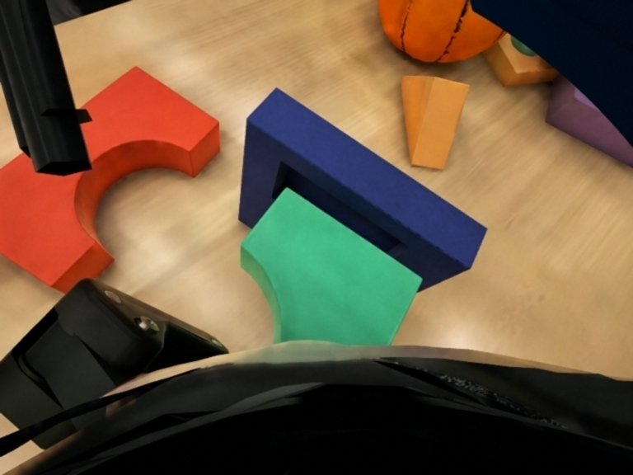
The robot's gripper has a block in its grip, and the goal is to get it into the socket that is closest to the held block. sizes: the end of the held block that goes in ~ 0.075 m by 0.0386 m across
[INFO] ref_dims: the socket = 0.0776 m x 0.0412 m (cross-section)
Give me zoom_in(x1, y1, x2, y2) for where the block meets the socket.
zoom_in(230, 50, 560, 380)
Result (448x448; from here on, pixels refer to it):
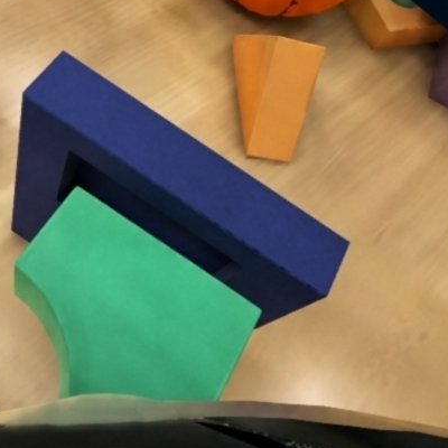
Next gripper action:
Tilt the block's rear end 2.6° to the near side, pivoting on its leading end. Shift the block 11.4 mm left and 12.6 mm to the far side. Then slide it straight in.
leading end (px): (155, 262)
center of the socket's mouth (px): (141, 230)
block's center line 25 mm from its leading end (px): (119, 317)
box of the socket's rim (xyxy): [56, 149, 244, 298]
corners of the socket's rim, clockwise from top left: (68, 149), (244, 267), (201, 298), (56, 200)
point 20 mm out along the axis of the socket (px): (116, 268)
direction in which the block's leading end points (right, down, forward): [0.53, -0.76, 0.38]
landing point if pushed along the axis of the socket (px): (174, 232)
